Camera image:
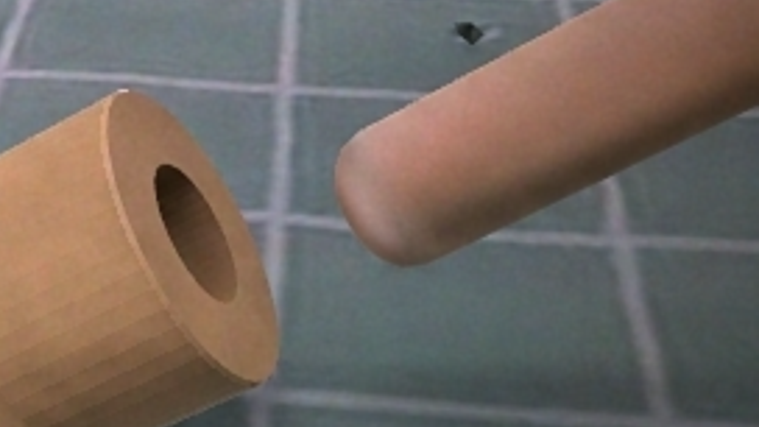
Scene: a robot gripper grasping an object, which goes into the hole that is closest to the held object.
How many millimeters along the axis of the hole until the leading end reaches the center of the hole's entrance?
15 mm
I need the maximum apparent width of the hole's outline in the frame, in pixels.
154 px
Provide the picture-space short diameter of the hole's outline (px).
51 px
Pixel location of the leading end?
(361, 214)
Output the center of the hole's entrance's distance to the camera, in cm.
17.8 cm
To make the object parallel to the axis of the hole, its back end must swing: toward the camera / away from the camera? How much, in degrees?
away, 5°
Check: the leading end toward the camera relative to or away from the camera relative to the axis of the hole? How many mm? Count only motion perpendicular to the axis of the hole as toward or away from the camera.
away, 6 mm
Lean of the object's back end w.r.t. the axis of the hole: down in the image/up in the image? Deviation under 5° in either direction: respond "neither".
neither
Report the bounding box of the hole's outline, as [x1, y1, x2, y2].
[154, 163, 236, 303]
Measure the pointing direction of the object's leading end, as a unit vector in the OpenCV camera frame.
[-0.76, 0.45, 0.46]
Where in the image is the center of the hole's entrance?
(196, 232)
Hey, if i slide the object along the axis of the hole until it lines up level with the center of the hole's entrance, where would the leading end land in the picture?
(237, 273)
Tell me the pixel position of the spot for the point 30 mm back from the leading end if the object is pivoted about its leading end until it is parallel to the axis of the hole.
(631, 84)
